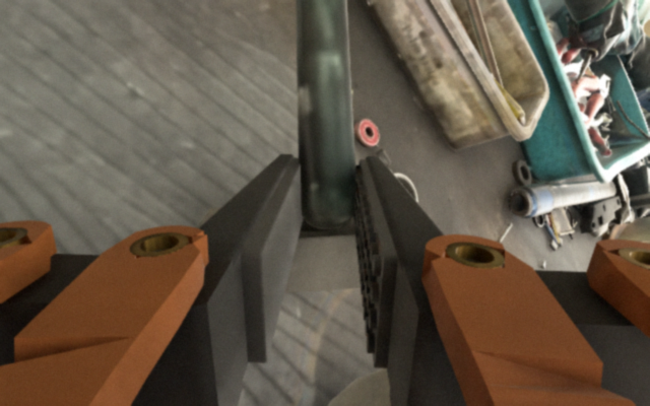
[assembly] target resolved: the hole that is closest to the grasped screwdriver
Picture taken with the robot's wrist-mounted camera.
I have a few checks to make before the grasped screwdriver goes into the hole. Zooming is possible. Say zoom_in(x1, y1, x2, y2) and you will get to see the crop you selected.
zoom_in(130, 0, 470, 340)
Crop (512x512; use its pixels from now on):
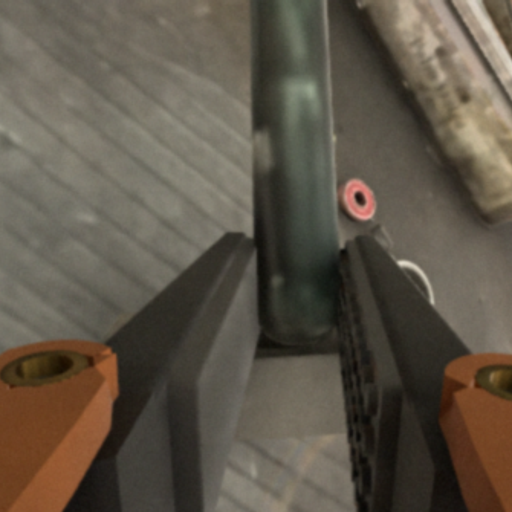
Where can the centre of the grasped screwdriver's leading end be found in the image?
(300, 341)
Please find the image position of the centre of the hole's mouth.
(281, 332)
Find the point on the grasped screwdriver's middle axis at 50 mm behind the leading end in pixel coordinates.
(284, 84)
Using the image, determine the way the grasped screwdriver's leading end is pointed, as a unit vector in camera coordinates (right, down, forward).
[0.06, 0.92, 0.38]
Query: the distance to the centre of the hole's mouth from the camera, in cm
11.9 cm
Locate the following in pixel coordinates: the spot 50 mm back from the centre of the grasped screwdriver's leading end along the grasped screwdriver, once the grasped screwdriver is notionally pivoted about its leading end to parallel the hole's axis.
(287, 84)
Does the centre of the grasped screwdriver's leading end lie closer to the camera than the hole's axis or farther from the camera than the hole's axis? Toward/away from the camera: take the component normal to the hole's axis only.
closer
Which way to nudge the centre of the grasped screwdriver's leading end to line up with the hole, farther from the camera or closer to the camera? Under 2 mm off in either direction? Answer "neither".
farther
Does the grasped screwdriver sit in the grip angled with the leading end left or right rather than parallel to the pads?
right
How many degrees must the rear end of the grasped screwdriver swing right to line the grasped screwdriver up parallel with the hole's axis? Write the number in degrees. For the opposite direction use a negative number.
1
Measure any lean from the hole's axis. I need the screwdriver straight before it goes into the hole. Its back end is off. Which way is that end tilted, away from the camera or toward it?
Toward the camera.
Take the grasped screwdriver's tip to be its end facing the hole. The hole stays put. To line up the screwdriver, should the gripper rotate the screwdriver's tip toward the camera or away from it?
Rotate the tip 3° toward the camera.
